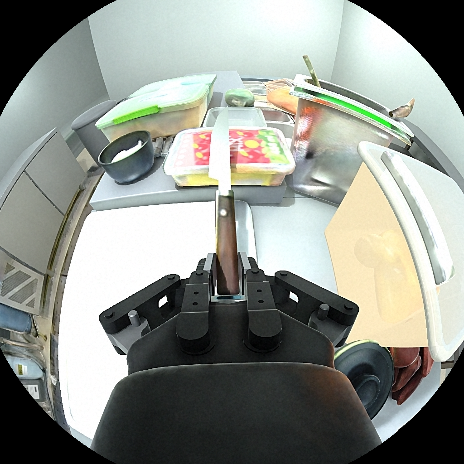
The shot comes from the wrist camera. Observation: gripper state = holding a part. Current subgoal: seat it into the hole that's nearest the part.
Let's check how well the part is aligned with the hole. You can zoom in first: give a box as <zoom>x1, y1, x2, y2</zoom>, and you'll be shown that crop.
<zoom>160, 230, 270, 340</zoom>
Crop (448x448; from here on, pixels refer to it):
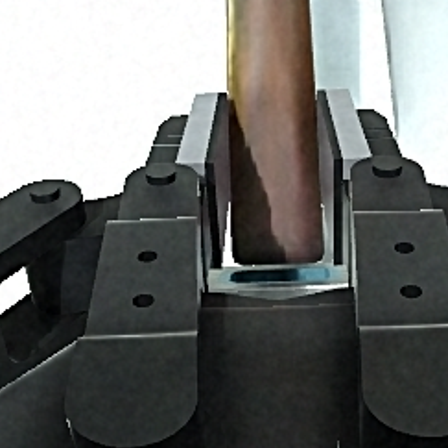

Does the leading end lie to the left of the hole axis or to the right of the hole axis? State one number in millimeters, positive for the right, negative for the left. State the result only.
0

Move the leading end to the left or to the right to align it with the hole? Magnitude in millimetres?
0 mm

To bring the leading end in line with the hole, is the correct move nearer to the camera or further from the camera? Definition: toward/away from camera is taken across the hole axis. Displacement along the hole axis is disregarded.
nearer

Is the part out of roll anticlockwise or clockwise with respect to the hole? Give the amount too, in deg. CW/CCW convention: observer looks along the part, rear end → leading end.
0°
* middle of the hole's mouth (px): [279, 275]
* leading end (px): [278, 262]
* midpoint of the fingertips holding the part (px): [273, 145]
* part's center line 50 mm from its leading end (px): [269, 41]
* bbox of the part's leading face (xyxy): [233, 255, 324, 268]
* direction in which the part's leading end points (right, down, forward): [0.04, 0.99, -0.13]
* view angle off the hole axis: 77°
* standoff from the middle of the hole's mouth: 1 mm
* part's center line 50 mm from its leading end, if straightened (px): [269, 41]
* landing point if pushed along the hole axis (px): [278, 268]
